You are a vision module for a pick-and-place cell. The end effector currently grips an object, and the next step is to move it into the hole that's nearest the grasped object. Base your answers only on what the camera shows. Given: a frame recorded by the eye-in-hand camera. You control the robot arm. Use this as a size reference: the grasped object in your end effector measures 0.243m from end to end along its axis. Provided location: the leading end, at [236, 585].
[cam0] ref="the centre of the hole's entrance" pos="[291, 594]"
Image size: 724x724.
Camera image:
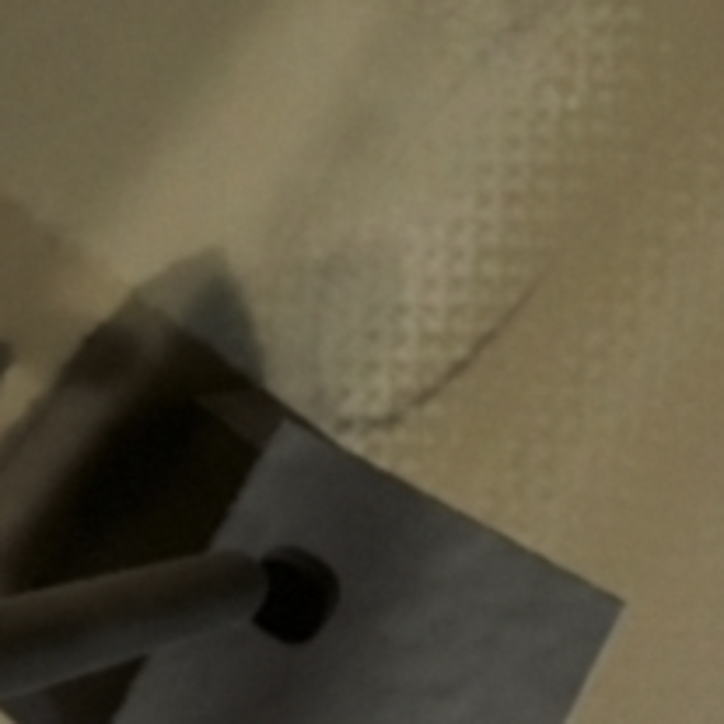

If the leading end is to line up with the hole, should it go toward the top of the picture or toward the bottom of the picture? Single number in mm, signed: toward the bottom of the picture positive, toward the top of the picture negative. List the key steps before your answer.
Leading end at [236, 585], hole at [291, 594]
Gap along the axis ≈ 9.4 mm
Pushed straight in, it lands at [230, 592]
Its miss has a component of 0.3 px toward the top of the picture
Scale that way ≈ 8.9 px/mm
Offset = 0.3 / 8.9 = 0.0 mm
=> 0.0
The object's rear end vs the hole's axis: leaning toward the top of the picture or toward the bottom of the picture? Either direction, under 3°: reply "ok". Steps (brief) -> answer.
Leading end at [236, 585]
50 mm back along its center line: [88, 625]
If it were straight, that would be at [274, 536]
The difference has a component of 88.7 px toward the bottom of the picture
At about 10.96 px/mm, that's 88.7 / 10.96 = 8.1 mm
Its rear end leans asin(8.1 / 50) = 9° that way, so its leading end points toward the top of the picture
=> Down
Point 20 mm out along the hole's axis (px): [308, 577]
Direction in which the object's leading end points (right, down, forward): [0.15, 0.08, 0.99]
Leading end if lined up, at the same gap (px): [299, 586]
